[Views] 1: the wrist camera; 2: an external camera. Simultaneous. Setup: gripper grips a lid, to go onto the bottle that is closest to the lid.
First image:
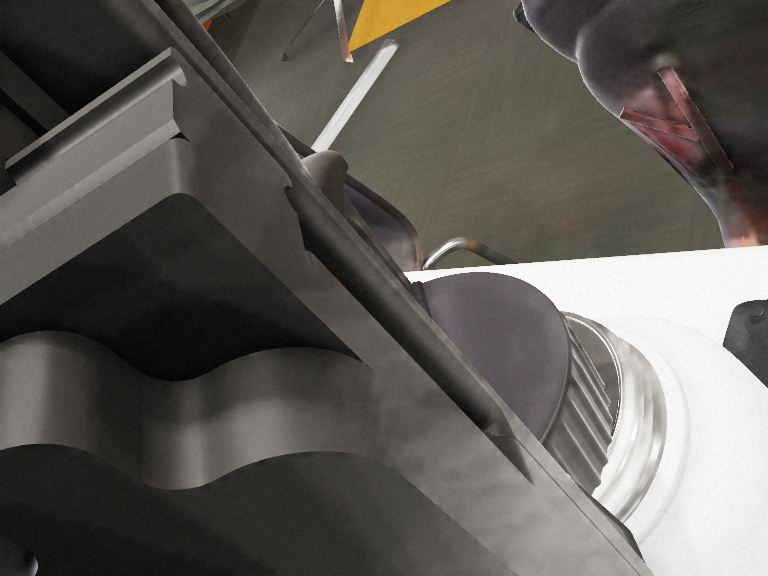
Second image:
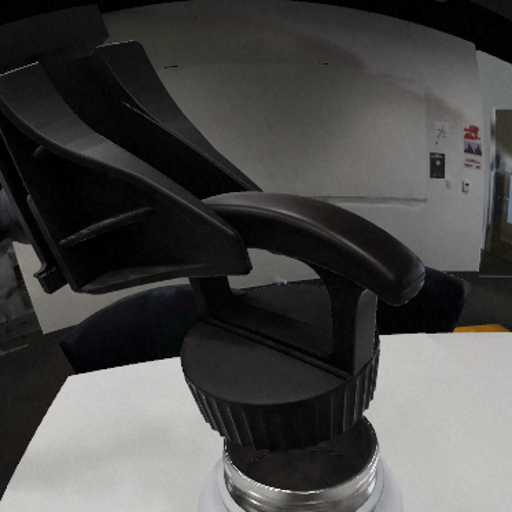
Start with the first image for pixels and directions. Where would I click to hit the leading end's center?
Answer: (463, 455)
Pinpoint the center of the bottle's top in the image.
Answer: (515, 415)
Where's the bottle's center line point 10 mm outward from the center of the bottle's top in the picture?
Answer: (490, 398)
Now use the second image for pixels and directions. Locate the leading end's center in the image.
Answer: (285, 379)
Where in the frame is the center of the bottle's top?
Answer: (300, 435)
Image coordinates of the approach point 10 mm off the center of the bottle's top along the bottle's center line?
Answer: (300, 413)
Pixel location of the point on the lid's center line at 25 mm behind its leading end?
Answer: (275, 325)
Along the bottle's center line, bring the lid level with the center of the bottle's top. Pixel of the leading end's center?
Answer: (286, 412)
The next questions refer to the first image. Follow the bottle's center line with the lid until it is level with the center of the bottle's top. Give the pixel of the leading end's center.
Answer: (504, 480)
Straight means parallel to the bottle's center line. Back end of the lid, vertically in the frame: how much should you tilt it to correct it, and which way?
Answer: 12°, down
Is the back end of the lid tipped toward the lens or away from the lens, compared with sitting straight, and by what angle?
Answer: Toward the lens, 2°
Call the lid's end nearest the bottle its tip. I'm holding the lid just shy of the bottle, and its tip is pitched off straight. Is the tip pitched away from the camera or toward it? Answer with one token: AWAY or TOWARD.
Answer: AWAY
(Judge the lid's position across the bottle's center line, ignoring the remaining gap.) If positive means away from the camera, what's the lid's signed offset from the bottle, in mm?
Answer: -8 mm
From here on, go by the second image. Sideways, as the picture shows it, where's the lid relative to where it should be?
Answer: Too far left
